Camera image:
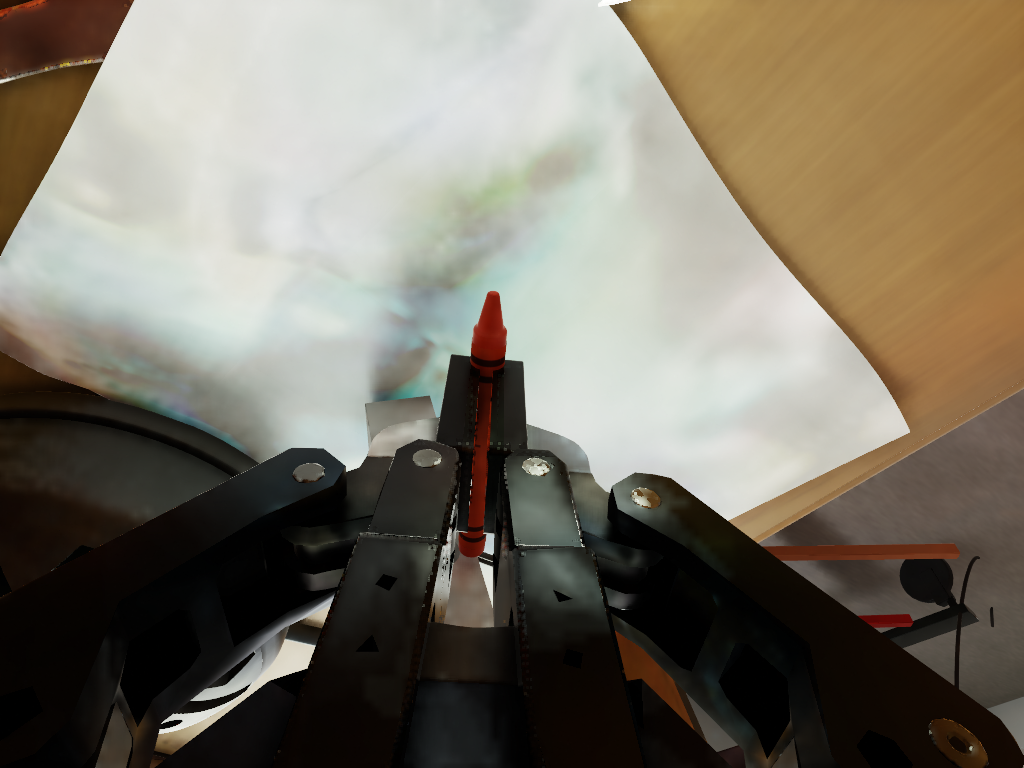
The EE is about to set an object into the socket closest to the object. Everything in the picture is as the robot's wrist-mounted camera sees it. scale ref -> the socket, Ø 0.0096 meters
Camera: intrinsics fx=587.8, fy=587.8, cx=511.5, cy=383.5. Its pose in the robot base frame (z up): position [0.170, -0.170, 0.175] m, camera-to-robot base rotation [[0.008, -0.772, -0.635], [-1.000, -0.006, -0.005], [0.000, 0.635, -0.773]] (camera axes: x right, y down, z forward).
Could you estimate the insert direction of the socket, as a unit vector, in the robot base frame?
[-1.00, 0.09, 0.00]
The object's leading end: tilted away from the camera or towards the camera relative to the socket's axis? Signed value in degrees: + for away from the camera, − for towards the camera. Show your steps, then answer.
If it were straight, the object would be seen about 35° from end-on
It's seen about 41° from end-on
Its tail end leans 41 - 35 = 6° away from the camera, so its leading end points towards the camera
Final answer: -6
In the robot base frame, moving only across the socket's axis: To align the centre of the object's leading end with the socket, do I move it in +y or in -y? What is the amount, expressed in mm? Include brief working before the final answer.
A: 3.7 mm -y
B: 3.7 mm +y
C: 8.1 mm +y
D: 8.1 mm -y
Move right ≈ -8.1 mm, along [-0.09, -1.00, -0.02]
Move away from the camera ≈ 0.2 mm, along [0.00, 0.02, -1.00]
y: -8.1 × -1.0 + 0.2 × 0.02 = 8.1 mm
Final answer: C
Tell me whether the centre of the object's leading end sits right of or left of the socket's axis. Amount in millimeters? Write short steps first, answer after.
Leading end at (471, 547), socket at (443, 551)
Gap along the axis ≈ 2.9 mm
Pushed straight in, it lands at (470, 553)
Its miss has a component of 27.2 px right
Scale that way ≈ 3.37 px/mm
Offset = 27.2 / 3.37 = 8.1 mm
Final answer: 8.1 mm right
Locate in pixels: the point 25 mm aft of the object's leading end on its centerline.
(476, 485)
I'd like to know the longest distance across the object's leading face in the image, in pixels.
26
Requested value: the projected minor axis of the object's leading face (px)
21
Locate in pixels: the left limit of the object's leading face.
(458, 547)
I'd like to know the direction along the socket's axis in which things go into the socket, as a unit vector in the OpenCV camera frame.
[-0.10, 0.77, 0.63]
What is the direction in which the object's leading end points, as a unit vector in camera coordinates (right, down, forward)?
[-0.10, 0.83, 0.55]
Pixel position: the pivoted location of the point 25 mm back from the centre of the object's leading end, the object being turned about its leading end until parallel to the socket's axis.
(476, 492)
